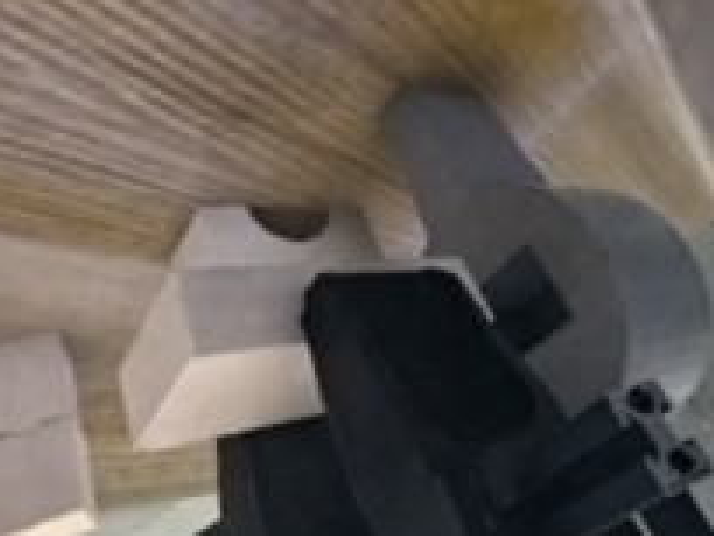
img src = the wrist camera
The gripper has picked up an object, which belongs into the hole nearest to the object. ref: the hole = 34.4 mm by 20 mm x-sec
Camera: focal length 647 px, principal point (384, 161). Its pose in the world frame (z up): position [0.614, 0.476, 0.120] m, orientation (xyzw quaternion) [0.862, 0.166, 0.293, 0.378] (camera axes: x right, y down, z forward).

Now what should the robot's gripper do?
Turn the object 2.7° clockwise, as seen from its rear end. Move the object 5.0 mm further from the camera. Then guide it straight in.

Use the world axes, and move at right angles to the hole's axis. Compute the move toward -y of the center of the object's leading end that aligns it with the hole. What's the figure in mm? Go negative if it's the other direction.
4.5

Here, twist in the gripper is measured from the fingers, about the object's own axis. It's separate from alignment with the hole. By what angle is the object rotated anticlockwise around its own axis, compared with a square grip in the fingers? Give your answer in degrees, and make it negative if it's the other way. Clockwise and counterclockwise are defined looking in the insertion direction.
0.8

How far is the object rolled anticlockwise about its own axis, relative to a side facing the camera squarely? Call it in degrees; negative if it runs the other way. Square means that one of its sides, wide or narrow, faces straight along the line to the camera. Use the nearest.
27.3

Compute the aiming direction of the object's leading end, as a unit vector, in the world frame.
[1.00, 0.00, 0.00]

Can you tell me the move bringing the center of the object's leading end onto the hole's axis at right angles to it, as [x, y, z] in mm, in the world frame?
[0.0, -4.5, -2.1]
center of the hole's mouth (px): (503, 317)
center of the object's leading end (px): (438, 326)
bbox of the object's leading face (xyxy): [389, 255, 496, 393]
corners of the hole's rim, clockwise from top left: (445, 318), (528, 241), (574, 317), (480, 389)
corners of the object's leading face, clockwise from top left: (460, 255), (496, 317), (417, 393), (389, 334)
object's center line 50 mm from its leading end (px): (213, 357)
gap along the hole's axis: 26.4 mm
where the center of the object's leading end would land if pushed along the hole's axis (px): (519, 315)
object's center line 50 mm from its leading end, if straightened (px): (213, 357)
